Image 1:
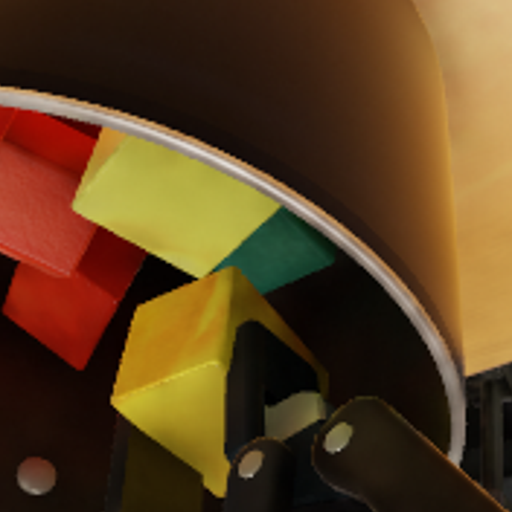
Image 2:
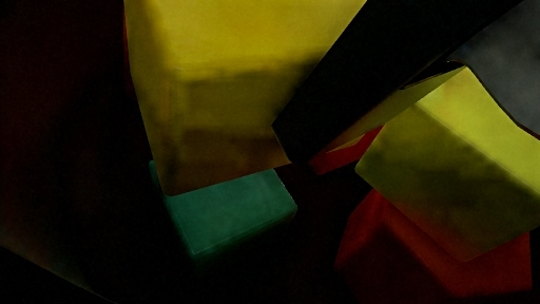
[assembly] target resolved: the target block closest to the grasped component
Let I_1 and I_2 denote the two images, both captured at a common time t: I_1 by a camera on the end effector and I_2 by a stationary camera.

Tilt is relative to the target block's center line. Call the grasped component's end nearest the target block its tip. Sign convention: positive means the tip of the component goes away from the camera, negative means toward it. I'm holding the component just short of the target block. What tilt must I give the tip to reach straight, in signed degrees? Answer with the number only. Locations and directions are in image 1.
-6

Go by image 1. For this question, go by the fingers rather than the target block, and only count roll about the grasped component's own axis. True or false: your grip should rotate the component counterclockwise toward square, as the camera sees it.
True

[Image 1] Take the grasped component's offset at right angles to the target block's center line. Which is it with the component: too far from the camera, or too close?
Too close to the camera, 2.6 mm.

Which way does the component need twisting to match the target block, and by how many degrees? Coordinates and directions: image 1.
Counterclockwise, 5°
